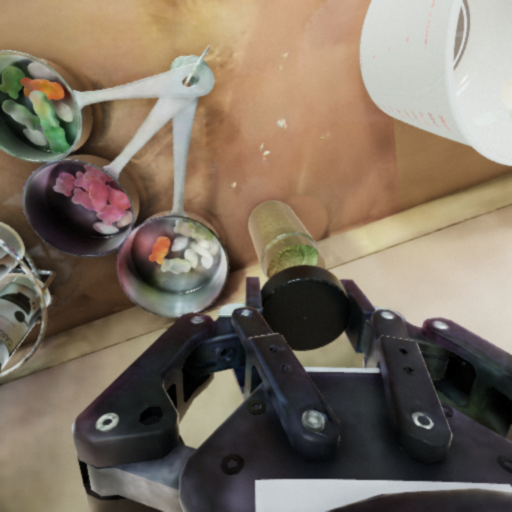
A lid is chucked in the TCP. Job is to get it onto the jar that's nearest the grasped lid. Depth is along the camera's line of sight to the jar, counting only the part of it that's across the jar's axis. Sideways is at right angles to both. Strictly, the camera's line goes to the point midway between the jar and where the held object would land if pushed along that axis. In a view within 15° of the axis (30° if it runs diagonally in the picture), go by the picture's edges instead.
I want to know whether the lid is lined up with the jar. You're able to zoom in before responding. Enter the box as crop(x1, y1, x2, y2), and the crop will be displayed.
crop(160, 160, 380, 380)
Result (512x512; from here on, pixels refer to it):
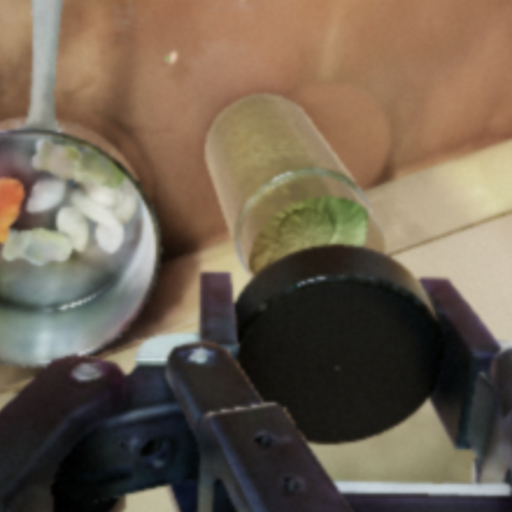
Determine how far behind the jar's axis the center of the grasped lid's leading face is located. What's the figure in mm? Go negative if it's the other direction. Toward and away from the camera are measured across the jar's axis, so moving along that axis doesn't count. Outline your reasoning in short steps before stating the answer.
Leading end at (328, 331), jar at (306, 237)
Gap along the axis ≈ 58.8 mm
Pushed straight on, it lands at (273, 212)
Its miss has a component of 37.2 px toward the viewer
Scale that way ≈ 2.88 px/mm
Offset = 37.2 / 2.88 = 12.9 mm
Answer: -12.9
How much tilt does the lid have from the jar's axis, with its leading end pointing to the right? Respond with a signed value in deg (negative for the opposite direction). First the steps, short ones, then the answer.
Leading end at (328, 331)
10 mm back along its center line: (335, 360)
If it were straight, that would be at (341, 359)
The difference has a component of 5.7 px to the left
At about 4.78 px/mm, that's 5.7 / 4.78 = 1.2 mm
Its tail end leans asin(1.2 / 10) = 7° that way, so its leading end points to the right
Answer: +7
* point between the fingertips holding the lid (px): (320, 311)
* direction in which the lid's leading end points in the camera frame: [-0.02, -0.48, 0.88]
